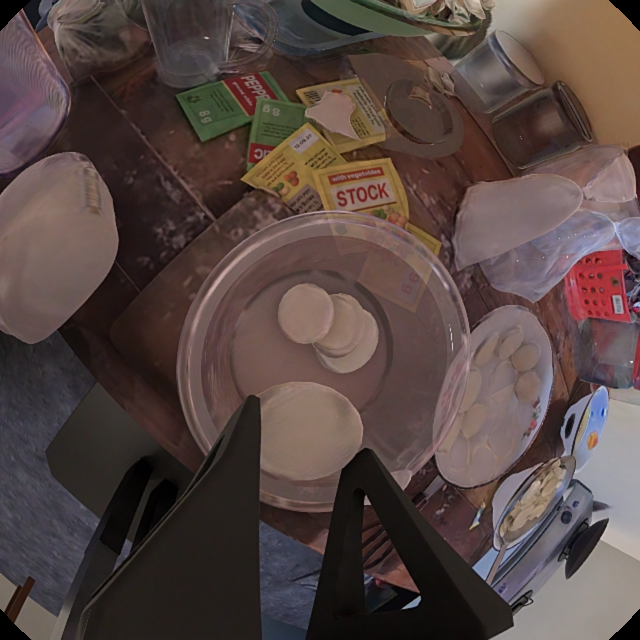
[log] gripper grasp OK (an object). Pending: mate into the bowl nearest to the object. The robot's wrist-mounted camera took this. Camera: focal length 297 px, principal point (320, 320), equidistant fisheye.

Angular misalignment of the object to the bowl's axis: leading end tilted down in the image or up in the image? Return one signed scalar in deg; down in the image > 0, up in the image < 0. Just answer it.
-1.7
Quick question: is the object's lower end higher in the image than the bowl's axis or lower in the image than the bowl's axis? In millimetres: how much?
lower, 5.5 mm
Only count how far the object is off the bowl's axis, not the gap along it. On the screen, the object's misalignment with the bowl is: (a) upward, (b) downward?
(b) downward
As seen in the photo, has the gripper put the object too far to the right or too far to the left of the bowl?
It has put it too far to the left.
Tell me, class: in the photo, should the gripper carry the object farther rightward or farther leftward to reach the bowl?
It should carry it farther rightward.
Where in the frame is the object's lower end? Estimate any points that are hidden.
(301, 431)
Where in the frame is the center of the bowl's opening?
(350, 378)
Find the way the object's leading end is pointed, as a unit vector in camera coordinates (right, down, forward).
[-0.25, -0.09, 0.96]
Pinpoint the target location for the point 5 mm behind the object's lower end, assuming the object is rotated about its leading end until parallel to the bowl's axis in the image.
(304, 437)
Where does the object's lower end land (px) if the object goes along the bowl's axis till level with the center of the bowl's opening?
(281, 393)
